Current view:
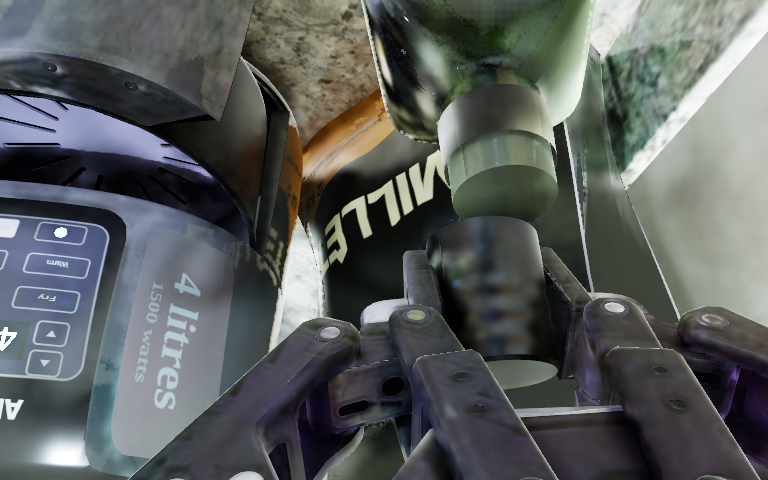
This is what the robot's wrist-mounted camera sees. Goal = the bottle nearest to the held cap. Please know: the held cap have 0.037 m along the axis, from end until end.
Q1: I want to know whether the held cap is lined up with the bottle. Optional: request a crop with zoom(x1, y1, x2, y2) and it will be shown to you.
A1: zoom(290, 130, 640, 480)
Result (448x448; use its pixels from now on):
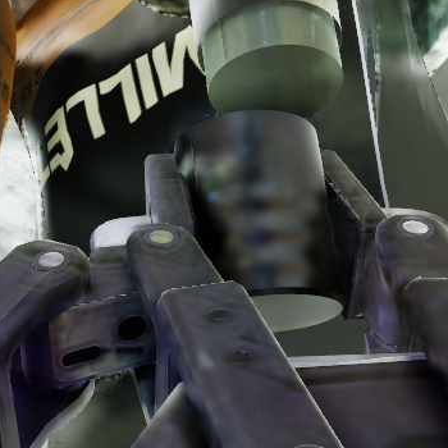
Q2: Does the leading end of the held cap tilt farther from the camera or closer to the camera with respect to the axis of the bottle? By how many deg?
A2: 5° closer
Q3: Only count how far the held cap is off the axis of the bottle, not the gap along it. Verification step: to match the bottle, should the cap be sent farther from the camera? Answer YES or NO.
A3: NO
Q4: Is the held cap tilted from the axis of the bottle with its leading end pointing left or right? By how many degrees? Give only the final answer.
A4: 0°
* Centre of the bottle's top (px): (275,88)
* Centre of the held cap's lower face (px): (244,145)
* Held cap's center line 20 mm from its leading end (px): (255,231)
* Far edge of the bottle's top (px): (278,125)
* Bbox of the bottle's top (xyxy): [208, 44, 343, 125]
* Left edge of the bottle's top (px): (208,98)
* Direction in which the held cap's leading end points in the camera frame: [-0.04, -0.88, 0.47]
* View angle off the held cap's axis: 63°
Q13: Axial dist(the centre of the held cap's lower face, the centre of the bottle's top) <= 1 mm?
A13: No
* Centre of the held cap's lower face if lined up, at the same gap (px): (278,107)
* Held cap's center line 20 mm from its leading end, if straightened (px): (254,228)
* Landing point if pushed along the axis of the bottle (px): (242,127)
